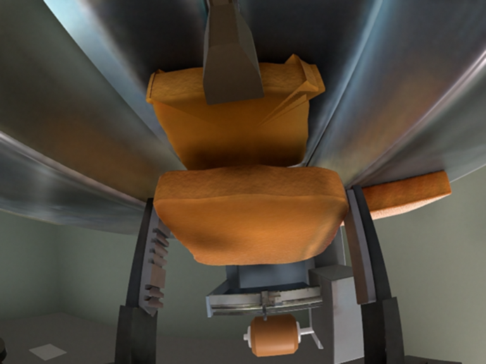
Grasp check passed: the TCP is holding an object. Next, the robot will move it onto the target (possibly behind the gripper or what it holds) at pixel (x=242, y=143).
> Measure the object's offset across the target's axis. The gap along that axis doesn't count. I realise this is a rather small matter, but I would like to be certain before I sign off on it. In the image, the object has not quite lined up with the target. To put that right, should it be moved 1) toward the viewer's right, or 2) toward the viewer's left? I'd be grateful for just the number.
2
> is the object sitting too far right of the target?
yes
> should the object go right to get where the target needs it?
no
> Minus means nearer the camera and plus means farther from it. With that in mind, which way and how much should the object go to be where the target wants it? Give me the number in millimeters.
-26.2 mm
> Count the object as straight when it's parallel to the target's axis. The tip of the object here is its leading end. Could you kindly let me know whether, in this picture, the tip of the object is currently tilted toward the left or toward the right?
The tip is tilted toward the right.
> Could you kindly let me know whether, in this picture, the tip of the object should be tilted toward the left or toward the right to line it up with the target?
The tip should be tilted toward the left.
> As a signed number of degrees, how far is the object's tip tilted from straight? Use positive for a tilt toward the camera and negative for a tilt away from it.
-17°
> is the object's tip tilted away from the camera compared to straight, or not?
yes
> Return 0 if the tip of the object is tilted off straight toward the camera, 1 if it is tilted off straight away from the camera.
1
